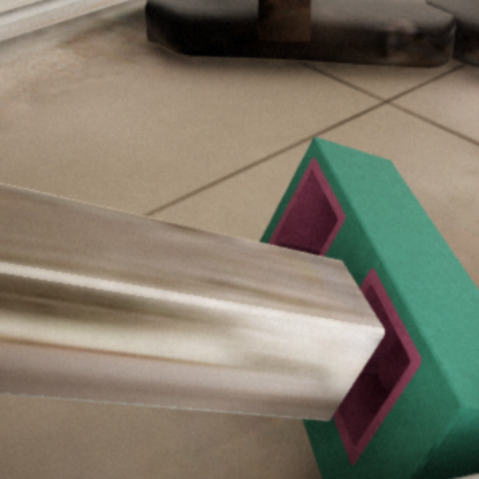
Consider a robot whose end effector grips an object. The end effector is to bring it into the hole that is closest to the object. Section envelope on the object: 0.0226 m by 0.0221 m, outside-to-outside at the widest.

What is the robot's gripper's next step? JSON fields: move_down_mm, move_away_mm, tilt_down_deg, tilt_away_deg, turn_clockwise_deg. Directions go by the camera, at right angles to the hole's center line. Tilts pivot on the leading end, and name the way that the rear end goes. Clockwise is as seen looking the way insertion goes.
{"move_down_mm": 3.9, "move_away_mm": 5.5, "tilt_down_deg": 0, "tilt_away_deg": 4, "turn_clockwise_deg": 2}
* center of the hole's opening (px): (362, 363)
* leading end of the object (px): (334, 338)
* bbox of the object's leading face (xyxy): [290, 258, 386, 423]
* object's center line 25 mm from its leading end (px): (219, 320)
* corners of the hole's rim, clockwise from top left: (370, 282), (411, 361), (354, 448), (321, 364)
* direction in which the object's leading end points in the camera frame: [0.78, 0.24, 0.57]
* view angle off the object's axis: 55.0°
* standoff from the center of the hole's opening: 10.8 mm
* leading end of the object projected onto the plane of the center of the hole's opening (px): (380, 345)
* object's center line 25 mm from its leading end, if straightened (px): (215, 319)
